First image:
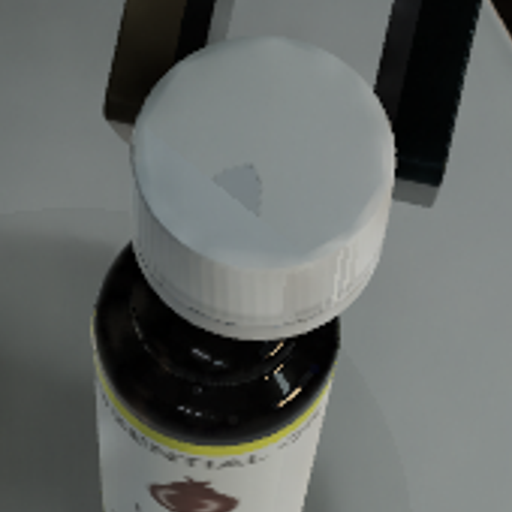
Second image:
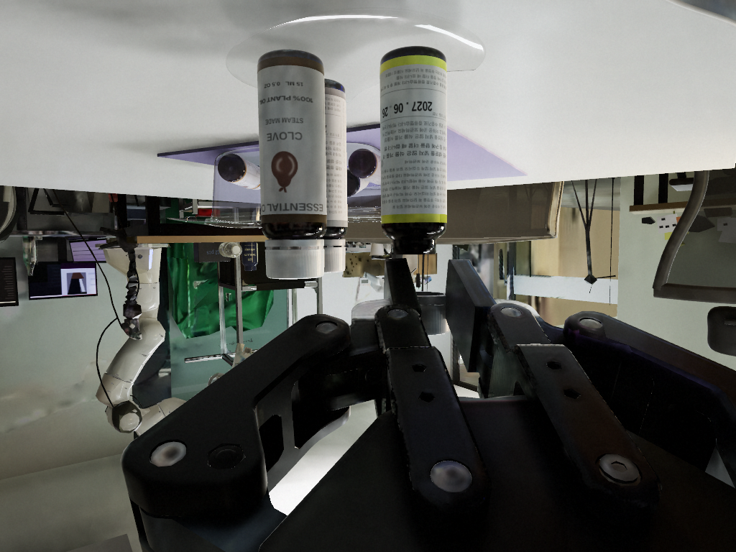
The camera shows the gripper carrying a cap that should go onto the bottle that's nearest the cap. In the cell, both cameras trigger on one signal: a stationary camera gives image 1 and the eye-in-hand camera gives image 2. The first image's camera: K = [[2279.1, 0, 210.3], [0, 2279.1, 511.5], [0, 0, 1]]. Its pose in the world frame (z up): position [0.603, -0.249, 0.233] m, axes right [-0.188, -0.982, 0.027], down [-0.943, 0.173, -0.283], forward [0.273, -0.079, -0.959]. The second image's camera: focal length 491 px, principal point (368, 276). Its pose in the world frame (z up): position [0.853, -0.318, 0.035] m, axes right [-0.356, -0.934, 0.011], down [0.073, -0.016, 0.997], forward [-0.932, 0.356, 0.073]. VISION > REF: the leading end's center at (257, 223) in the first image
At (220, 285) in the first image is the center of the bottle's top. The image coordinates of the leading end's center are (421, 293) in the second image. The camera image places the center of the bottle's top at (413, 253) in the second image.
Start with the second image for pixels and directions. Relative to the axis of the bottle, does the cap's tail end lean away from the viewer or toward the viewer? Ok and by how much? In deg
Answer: toward, 1 degree

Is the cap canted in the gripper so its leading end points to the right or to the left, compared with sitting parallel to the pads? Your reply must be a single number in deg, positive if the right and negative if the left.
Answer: +1
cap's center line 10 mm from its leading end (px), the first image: (261, 170)
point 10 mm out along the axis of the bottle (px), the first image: (223, 241)
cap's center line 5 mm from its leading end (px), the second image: (421, 307)
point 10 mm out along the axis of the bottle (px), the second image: (414, 281)
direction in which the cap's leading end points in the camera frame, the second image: [0.01, -1.00, -0.05]
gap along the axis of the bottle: 14.6 mm
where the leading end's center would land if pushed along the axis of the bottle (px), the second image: (421, 253)
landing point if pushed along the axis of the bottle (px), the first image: (249, 288)

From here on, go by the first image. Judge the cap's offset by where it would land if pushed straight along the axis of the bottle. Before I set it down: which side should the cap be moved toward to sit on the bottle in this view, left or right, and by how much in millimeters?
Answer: Left, 2.7 millimeters

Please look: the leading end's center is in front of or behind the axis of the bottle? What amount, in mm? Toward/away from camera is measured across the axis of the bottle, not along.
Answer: in front, 0.1 mm
